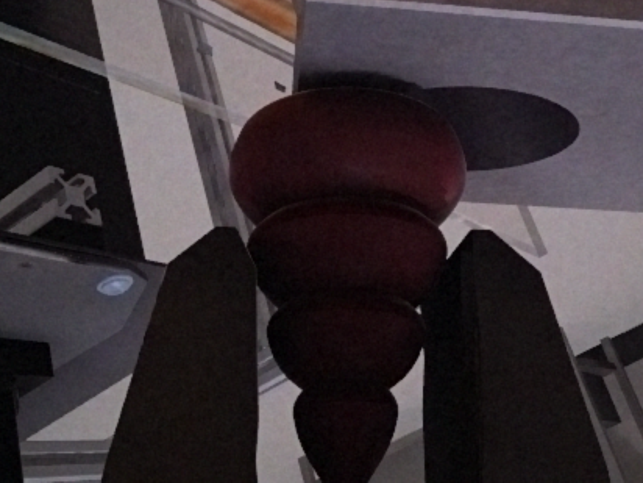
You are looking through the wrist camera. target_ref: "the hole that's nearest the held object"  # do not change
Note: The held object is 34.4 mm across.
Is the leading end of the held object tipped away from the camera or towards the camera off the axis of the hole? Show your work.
If it were straight, the held object would be seen about 69° from end-on
It's seen about 61° from end-on
Its tail end leans 69 - 61 = 8° towards the camera, so its leading end points away from the camera
So: away
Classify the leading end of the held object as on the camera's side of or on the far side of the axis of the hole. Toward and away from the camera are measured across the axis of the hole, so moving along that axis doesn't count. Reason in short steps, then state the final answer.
Leading end at (348, 131), hole at (461, 133)
Gap along the axis ≈ 2.8 mm
Pushed straight in, it lands at (349, 113)
Its miss has a component of 17.7 px towards the camera
Scale that way ≈ 2.38 px/mm
Offset = 17.7 / 2.38 = 7.4 mm
So: camera's side
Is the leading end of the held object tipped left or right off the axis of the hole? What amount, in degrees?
left, 2°
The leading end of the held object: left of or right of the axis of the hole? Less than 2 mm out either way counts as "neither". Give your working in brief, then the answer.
Leading end at (348, 131), hole at (461, 133)
Gap along the axis ≈ 2.8 mm
Pushed straight in, it lands at (349, 113)
Its miss has a component of 111.9 px left
Scale that way ≈ 6.48 px/mm
Offset = 111.9 / 6.48 = 17.3 mm
So: left
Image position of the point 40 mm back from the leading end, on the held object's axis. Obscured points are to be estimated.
(345, 403)
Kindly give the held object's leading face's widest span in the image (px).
203 px
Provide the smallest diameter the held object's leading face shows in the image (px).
98 px
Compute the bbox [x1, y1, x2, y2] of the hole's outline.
[344, 86, 579, 171]
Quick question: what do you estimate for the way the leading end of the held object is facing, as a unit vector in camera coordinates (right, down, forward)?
[-0.02, -0.86, 0.50]
